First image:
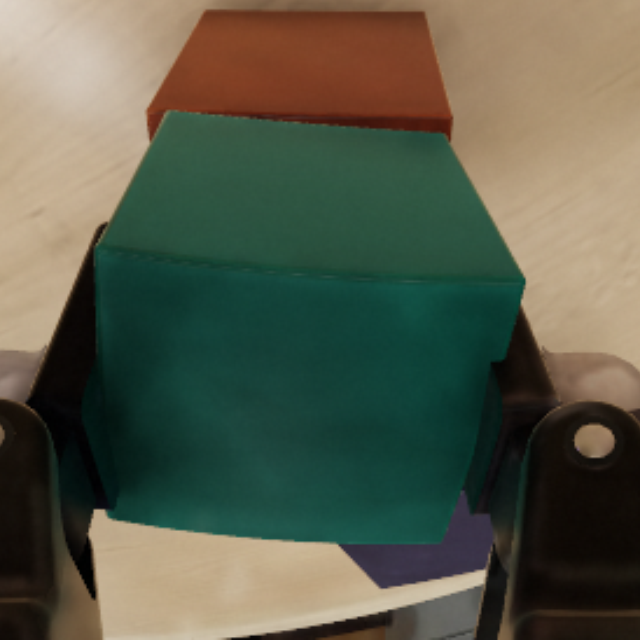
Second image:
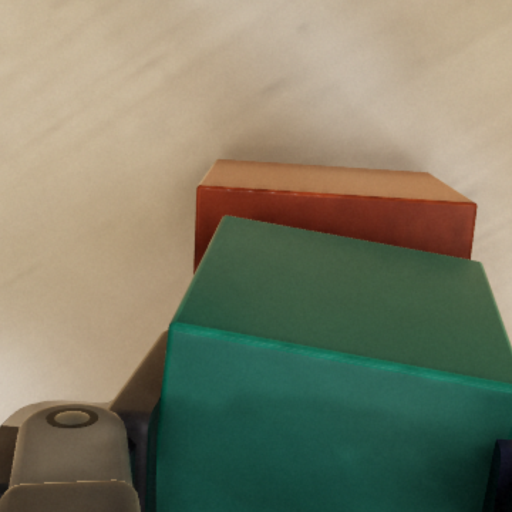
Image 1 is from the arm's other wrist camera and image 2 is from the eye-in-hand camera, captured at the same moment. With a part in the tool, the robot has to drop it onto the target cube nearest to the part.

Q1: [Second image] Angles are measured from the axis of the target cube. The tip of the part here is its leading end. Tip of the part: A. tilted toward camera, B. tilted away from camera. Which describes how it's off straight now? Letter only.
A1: A
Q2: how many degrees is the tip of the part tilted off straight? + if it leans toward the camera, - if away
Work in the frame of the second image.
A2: +7°
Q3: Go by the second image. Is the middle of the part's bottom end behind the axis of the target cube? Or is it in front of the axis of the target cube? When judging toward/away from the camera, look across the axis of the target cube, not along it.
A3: Behind
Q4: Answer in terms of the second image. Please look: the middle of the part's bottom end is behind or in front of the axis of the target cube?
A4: Behind
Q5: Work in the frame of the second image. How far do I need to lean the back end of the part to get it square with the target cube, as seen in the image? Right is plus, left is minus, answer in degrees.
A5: 7°
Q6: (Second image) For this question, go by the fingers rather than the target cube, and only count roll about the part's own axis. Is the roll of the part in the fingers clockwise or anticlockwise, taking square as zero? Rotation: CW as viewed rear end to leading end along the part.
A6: Clockwise
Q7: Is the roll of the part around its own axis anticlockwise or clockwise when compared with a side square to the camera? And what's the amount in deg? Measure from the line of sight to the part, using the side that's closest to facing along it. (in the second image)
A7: 7° clockwise
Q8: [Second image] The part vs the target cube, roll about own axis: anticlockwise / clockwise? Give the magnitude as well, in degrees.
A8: 6° clockwise
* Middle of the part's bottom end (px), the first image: (294, 245)
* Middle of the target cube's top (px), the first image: (298, 239)
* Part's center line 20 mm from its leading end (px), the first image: (292, 312)
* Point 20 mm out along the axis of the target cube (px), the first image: (287, 318)
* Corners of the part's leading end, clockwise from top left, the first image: (166, 108), (446, 130), (404, 355), (158, 336)
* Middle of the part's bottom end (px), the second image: (328, 353)
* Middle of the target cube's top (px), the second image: (326, 330)
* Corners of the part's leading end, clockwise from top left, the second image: (222, 213), (484, 259), (422, 477), (192, 435)
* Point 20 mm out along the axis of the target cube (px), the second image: (333, 366)
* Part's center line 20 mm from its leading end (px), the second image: (324, 410)
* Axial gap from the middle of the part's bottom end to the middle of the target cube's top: 5.1 mm
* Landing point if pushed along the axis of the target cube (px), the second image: (327, 344)
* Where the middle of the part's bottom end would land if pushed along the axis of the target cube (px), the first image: (296, 227)
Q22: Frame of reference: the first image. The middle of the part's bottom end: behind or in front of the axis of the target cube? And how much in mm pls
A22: 2.6 mm in front
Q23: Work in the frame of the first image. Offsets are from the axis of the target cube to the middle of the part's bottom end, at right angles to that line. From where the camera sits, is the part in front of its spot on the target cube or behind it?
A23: in front
